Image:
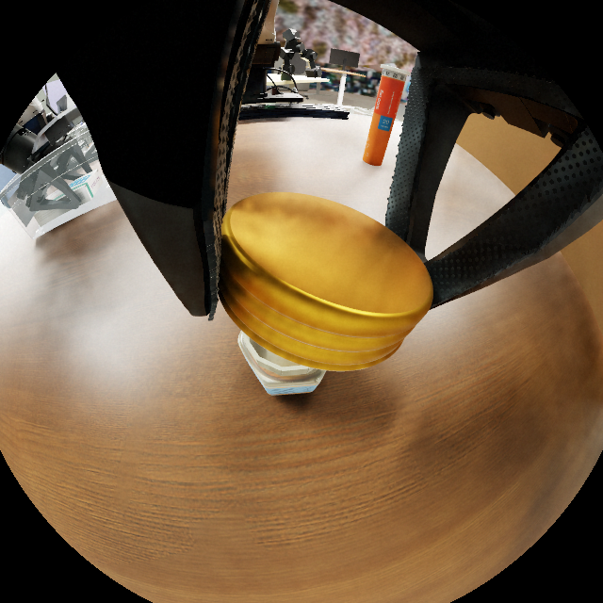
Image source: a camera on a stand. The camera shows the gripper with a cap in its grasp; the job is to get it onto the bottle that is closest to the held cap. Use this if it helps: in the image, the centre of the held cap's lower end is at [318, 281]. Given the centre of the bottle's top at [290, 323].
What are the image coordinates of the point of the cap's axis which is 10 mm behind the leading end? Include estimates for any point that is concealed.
[336, 240]
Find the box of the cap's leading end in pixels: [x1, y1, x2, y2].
[214, 230, 405, 372]
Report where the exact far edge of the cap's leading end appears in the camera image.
[316, 235]
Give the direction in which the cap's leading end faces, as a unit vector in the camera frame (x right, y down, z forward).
[-0.27, 0.69, 0.67]
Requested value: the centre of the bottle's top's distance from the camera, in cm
8.3 cm
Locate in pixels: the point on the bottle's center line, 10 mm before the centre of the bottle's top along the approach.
[290, 310]
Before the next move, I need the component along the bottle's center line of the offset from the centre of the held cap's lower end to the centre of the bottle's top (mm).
37 mm
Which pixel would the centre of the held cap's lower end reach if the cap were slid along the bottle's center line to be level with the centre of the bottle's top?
[304, 344]
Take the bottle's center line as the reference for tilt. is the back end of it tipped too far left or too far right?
right
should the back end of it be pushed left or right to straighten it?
left
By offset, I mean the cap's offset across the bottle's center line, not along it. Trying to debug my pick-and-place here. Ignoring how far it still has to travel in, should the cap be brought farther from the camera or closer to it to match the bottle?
Farther
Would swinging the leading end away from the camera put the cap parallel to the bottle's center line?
yes
